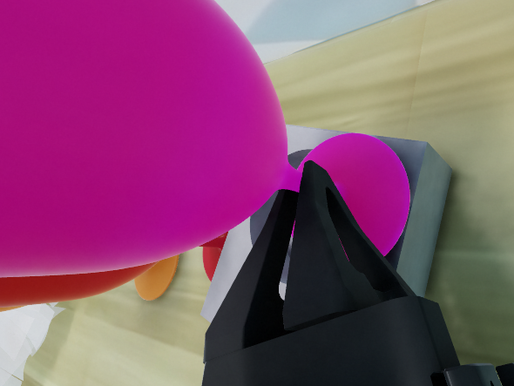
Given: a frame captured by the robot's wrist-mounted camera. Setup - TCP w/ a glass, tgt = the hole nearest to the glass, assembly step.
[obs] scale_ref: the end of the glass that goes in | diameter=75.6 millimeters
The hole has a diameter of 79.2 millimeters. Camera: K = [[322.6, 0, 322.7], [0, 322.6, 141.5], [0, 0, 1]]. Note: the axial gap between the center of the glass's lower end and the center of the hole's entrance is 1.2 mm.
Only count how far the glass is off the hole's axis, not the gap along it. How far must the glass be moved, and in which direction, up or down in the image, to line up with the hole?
14.5 mm down
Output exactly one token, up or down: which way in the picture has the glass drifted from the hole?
up
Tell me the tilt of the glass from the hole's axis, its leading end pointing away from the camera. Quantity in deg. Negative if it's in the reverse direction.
0
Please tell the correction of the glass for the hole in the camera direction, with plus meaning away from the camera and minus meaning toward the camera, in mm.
+28.1 mm
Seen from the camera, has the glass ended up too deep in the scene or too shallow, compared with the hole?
Too shallow
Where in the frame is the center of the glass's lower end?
(343,198)
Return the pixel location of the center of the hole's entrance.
(298,212)
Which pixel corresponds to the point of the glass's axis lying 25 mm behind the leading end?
(317,189)
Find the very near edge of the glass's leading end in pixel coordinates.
(408,215)
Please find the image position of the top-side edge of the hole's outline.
(317,149)
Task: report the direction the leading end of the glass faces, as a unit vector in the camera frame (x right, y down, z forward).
[0.54, 0.32, 0.78]
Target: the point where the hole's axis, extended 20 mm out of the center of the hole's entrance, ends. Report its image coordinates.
(276,207)
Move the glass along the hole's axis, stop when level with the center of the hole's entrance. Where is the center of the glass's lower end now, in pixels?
(344,199)
